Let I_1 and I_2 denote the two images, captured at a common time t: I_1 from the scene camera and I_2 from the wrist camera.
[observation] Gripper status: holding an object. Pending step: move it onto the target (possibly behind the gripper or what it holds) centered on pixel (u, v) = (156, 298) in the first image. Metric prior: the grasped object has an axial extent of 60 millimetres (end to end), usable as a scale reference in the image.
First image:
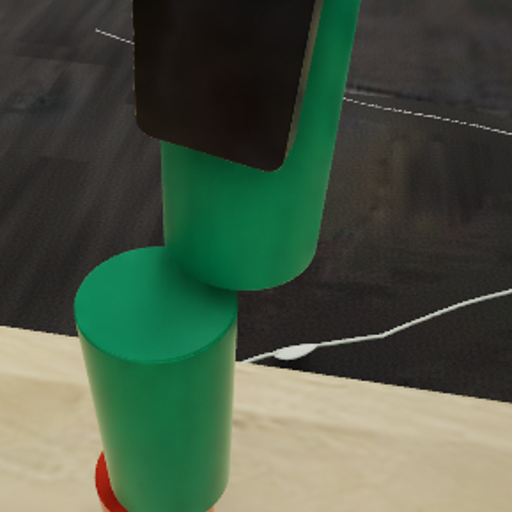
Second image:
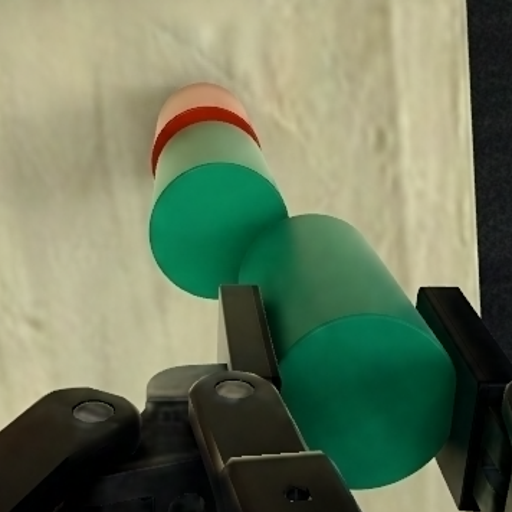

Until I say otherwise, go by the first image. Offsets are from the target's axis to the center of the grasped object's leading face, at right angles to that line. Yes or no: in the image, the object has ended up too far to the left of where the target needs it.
No
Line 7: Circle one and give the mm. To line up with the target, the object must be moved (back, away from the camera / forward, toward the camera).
Forward, toward the camera, 13.9 mm
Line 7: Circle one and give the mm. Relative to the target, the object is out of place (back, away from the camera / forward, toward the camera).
Back, away from the camera, 13.9 mm
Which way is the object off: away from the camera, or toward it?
away
